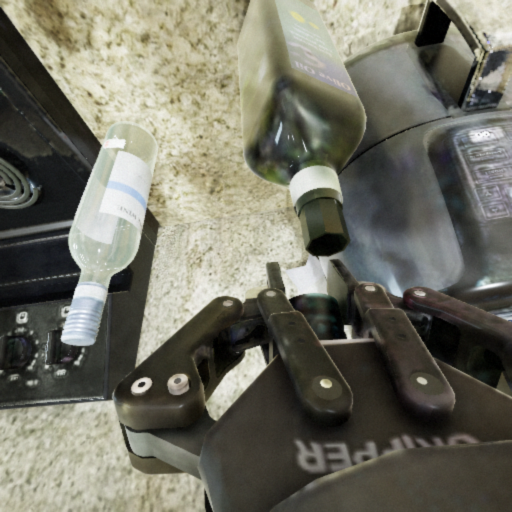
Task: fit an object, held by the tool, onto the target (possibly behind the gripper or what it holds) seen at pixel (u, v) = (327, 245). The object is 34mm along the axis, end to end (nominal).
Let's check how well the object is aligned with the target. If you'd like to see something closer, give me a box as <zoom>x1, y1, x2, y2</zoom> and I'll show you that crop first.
<zoom>240, 200, 400, 360</zoom>
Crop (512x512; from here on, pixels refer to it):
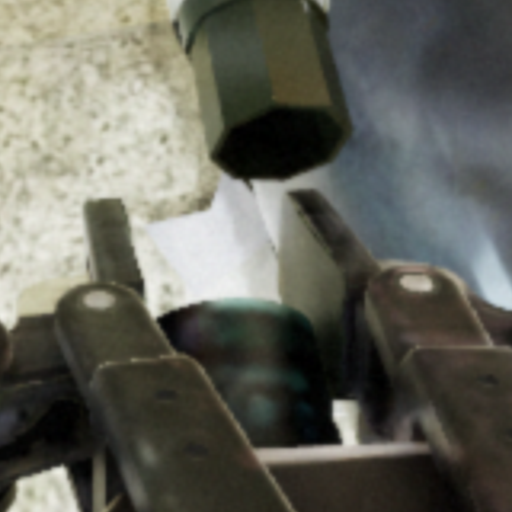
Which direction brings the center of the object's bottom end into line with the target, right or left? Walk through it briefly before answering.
Leading end at [220, 347], target at [279, 145]
Gap along the axis ≈ 34.7 mm
Pushed straight on, it lands at [192, 173]
Its miss has a component of 91.7 px left
Scale that way ≈ 5.54 px/mm
Offset = 91.7 / 5.54 = 16.6 mm
Answer: right
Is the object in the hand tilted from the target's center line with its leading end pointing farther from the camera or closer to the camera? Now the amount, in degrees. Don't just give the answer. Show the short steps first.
If it were straight, the object would be seen about 69° from end-on
It's seen about 61° from end-on
Its back end leans 69 - 61 = 8° closer to the camera, so its leading end points farther from the camera
Answer: farther, 8 degrees
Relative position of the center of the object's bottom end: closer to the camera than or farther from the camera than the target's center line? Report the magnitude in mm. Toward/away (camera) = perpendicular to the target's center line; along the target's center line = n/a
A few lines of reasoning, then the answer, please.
Leading end at [220, 347], target at [279, 145]
Gap along the axis ≈ 34.7 mm
Pushed straight on, it lands at [192, 173]
Its miss has a component of 11.6 px farther from the camera
Scale that way ≈ 2.9 px/mm
Offset = 11.6 / 2.9 = 4.0 mm
Answer: farther, 4.0 mm
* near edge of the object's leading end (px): [206, 299]
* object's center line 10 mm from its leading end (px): [230, 402]
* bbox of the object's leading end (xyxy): [128, 297, 314, 391]
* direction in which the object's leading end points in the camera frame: [-0.04, -0.76, 0.65]
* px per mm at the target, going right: 5.7
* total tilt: 8 degrees
